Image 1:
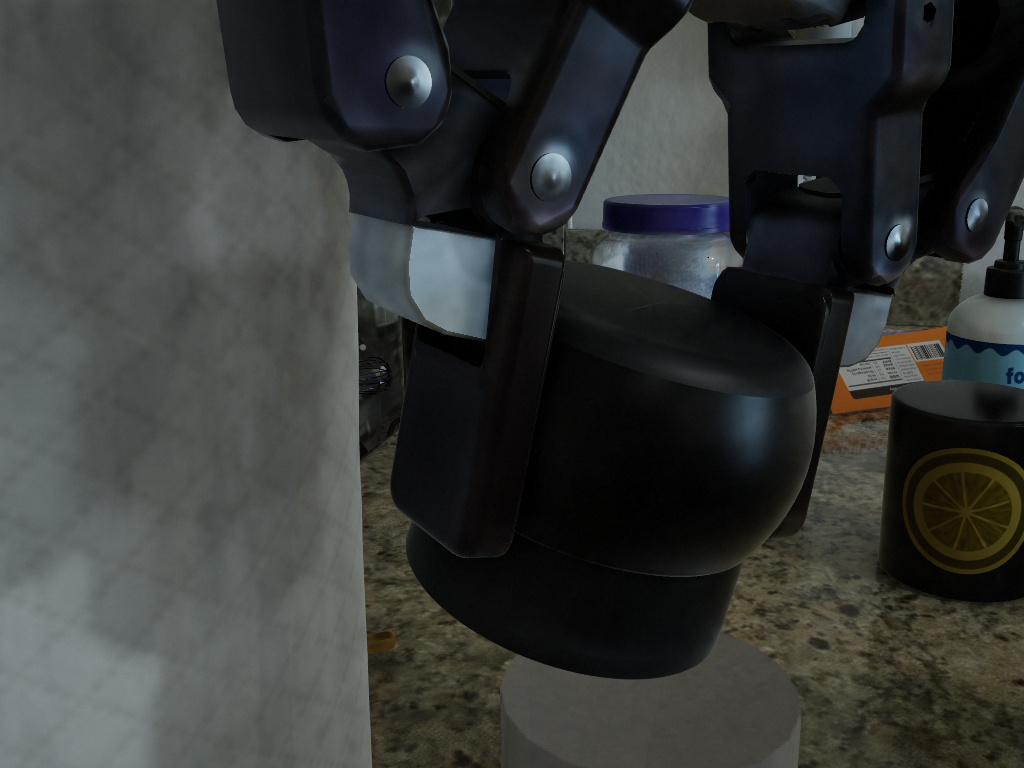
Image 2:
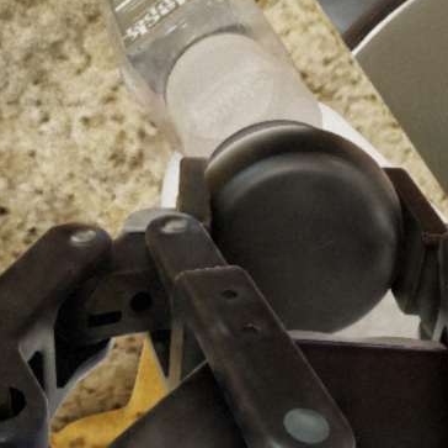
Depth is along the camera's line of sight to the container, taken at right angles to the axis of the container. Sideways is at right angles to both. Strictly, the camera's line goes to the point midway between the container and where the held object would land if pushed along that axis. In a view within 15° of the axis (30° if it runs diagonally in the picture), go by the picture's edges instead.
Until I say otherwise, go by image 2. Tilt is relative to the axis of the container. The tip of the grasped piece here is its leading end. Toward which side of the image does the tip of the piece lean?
Right
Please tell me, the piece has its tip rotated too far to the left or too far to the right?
Too far to the right.
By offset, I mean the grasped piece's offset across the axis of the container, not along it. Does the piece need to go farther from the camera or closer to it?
Closer to the camera, by 14.5 mm.
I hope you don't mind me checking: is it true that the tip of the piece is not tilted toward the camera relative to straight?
Yes
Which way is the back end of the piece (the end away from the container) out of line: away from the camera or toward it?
Toward it
